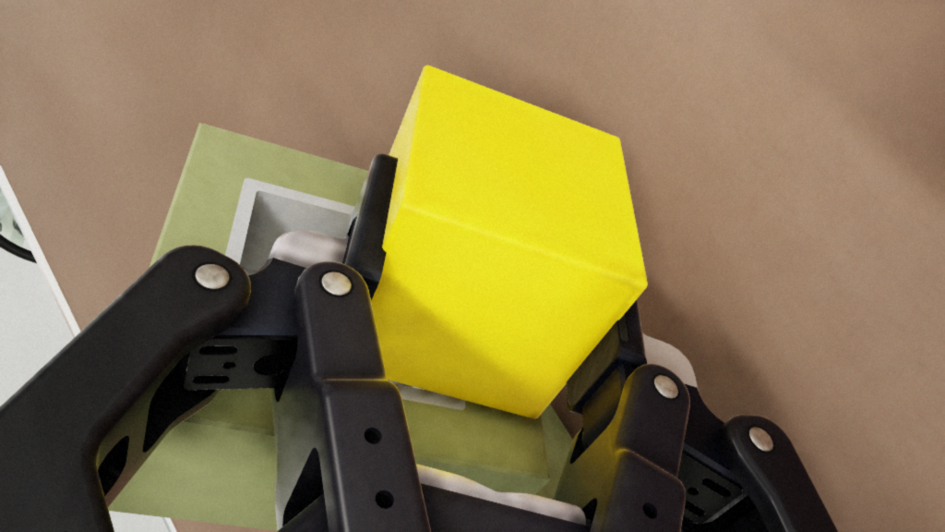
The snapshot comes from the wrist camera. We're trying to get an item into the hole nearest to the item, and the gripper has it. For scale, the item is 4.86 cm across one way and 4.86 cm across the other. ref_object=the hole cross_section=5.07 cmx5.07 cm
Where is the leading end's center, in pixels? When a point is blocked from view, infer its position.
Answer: (444, 313)
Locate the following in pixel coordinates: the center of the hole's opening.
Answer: (348, 286)
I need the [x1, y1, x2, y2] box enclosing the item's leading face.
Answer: [330, 218, 537, 421]
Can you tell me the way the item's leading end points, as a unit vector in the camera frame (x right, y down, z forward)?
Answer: [-0.38, 0.66, 0.65]
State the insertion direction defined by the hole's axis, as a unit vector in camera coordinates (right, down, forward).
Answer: [-0.39, 0.65, 0.65]
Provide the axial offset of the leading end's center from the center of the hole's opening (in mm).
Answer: 1.8 mm
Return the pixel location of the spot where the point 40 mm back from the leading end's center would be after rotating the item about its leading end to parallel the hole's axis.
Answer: (514, 196)
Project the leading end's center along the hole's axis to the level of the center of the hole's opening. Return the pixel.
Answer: (441, 317)
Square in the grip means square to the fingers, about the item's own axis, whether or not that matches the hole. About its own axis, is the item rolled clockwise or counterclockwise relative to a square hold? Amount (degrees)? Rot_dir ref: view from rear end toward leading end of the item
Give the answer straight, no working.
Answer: counterclockwise, 1 degree
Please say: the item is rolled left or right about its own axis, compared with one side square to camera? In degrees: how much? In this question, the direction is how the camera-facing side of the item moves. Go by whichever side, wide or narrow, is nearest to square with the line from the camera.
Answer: right, 18 degrees
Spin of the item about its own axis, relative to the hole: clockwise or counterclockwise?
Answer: clockwise
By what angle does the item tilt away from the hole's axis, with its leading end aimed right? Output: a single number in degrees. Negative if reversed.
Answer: 1
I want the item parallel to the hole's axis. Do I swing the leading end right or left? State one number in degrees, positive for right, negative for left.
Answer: -1
